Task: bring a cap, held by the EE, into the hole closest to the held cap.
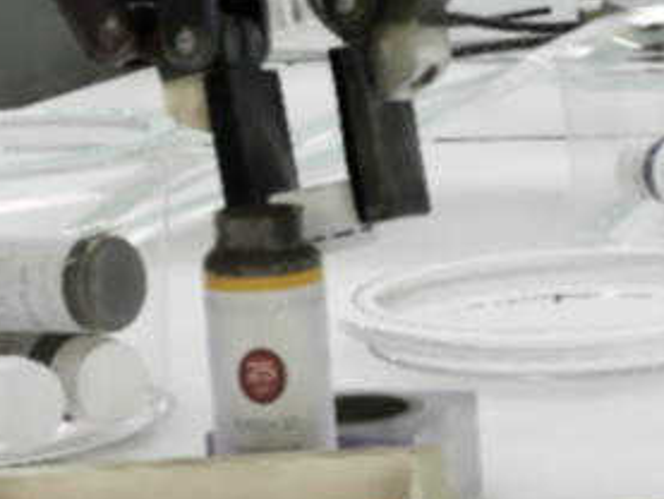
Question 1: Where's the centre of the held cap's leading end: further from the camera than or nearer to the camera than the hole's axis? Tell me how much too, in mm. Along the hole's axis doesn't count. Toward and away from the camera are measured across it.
Nearer, 2 mm

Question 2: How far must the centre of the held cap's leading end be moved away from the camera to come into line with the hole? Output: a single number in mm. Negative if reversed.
2

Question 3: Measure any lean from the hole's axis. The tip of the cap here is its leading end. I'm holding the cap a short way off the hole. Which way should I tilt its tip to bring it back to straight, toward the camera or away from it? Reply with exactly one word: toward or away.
away

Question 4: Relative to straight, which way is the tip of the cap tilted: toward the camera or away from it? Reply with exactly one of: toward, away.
toward

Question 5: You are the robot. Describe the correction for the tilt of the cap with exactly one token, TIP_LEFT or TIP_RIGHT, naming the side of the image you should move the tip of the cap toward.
TIP_LEFT

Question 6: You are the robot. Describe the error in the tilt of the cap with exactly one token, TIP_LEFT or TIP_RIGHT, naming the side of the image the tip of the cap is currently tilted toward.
TIP_RIGHT

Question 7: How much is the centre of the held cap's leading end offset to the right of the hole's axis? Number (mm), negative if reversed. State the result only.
-2

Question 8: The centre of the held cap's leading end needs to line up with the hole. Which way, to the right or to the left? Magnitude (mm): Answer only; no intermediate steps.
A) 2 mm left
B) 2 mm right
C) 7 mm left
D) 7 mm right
B
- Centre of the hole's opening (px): [351, 409]
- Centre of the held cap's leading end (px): [331, 250]
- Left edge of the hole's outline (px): [292, 412]
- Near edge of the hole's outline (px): [352, 422]
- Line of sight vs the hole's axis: 77 deg
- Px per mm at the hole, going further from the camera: 1.1
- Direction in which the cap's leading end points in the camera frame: [0.21, 0.97, 0.11]
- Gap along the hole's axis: 35 mm
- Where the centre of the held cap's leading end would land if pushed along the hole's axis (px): [341, 411]
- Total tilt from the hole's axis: 11 deg
